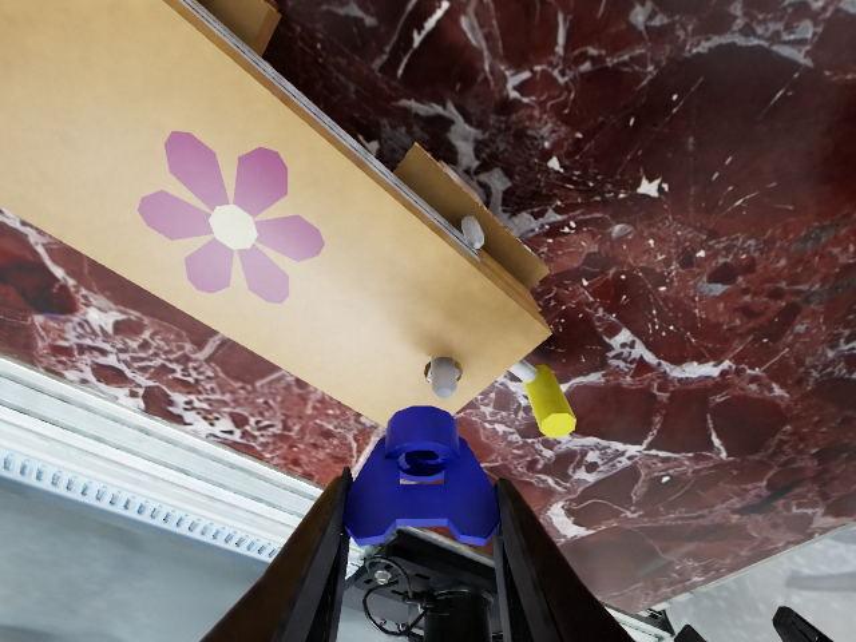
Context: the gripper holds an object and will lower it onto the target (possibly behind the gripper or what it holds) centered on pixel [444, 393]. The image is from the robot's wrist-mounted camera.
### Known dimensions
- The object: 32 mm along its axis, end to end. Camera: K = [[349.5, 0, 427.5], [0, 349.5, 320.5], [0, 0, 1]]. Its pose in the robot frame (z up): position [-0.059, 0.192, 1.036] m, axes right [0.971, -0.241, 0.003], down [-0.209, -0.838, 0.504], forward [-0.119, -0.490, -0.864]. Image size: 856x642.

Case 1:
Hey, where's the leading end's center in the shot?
[422, 426]

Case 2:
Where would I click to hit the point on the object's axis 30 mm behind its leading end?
[421, 533]

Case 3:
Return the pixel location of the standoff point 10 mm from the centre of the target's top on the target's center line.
[445, 414]

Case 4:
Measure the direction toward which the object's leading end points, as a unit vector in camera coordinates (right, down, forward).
[-0.01, -0.63, 0.78]

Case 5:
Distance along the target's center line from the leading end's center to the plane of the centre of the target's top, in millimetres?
15.3 mm

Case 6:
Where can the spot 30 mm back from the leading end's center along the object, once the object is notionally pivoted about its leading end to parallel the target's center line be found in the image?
[420, 524]

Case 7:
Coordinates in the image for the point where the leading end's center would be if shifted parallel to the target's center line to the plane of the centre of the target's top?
[422, 392]

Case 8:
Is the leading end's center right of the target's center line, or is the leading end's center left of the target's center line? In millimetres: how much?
left, 7.5 mm

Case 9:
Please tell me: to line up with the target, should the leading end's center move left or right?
right

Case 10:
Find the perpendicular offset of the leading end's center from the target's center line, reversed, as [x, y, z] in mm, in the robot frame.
[7.1, -2.3, 0.0]

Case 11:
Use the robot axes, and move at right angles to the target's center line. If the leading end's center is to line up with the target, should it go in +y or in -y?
-y

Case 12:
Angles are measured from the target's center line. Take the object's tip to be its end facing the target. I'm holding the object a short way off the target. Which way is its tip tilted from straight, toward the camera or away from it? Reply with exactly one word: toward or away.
toward

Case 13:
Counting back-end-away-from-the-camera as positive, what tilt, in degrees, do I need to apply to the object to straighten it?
-9 degrees

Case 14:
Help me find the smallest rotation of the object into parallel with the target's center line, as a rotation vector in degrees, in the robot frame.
[-8, 2, 0]

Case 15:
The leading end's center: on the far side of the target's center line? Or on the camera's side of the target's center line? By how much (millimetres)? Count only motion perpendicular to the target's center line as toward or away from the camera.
camera's side, 0.7 mm
